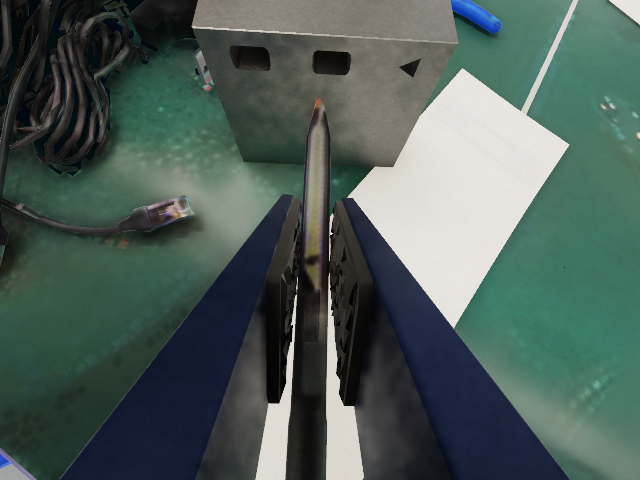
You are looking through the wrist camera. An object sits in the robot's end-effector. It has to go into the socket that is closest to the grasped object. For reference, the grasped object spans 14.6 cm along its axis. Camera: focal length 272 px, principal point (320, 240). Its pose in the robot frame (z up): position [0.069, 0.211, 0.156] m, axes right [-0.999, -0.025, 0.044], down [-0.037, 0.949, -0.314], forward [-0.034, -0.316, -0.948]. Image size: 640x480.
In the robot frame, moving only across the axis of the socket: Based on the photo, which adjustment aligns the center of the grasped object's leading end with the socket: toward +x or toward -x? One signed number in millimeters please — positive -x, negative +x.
4

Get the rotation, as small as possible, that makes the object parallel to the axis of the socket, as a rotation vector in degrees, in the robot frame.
[2, 0, 0]

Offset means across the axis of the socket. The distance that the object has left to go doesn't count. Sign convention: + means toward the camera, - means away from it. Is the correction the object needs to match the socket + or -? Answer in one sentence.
The correction is +.

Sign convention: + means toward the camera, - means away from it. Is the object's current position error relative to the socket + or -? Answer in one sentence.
The error is -.

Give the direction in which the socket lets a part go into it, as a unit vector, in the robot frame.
[0.00, -1.00, 0.00]

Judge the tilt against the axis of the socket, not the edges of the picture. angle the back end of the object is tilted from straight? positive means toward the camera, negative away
-1.5°

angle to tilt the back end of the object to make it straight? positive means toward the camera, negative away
+1.5°
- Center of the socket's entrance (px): (331, 63)
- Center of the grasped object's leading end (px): (320, 99)
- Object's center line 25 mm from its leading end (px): (318, 150)
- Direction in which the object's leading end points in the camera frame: [0.03, -0.96, 0.29]
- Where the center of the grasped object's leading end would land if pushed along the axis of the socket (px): (320, 76)
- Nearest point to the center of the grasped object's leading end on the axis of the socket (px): (331, 87)
